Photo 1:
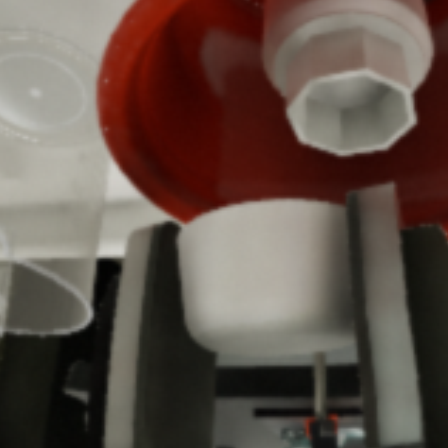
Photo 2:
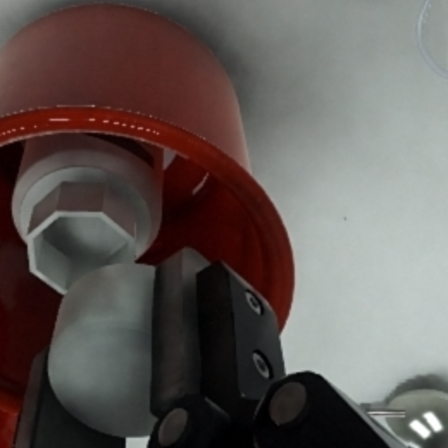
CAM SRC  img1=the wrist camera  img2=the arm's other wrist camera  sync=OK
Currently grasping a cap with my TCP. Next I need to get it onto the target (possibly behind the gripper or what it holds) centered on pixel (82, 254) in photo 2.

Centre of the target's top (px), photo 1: (351, 116)
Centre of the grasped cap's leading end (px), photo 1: (276, 240)
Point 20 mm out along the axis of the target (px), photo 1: (356, 202)
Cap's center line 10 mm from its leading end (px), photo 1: (279, 300)
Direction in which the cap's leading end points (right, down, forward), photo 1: [-0.07, -0.93, 0.37]
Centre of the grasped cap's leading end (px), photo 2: (137, 330)
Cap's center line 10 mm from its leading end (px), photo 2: (129, 363)
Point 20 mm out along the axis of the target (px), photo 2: (74, 312)
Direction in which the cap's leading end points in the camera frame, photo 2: [0.10, -0.54, 0.83]
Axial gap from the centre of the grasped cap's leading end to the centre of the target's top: 29 mm
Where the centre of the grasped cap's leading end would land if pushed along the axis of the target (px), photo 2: (141, 242)
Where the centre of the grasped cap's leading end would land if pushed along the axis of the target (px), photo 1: (280, 105)
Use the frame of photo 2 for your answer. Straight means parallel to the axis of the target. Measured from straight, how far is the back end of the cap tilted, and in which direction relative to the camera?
4°, toward the camera
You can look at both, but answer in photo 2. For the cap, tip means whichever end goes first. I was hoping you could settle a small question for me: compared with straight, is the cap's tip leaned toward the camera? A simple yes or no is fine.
No
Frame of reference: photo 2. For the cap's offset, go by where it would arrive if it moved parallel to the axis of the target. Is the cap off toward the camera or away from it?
toward
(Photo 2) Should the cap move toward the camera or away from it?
away
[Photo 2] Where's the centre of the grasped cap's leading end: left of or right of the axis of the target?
Right
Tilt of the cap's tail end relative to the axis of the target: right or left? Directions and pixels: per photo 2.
Left
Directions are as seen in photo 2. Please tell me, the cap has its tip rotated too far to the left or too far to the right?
Too far to the right.
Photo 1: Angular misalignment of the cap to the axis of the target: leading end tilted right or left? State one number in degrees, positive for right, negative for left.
-4
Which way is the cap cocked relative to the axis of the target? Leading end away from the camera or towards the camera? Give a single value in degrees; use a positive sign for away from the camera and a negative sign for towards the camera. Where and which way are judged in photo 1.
-8
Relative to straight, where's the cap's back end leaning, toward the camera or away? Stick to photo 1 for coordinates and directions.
It's leaning away from the camera.
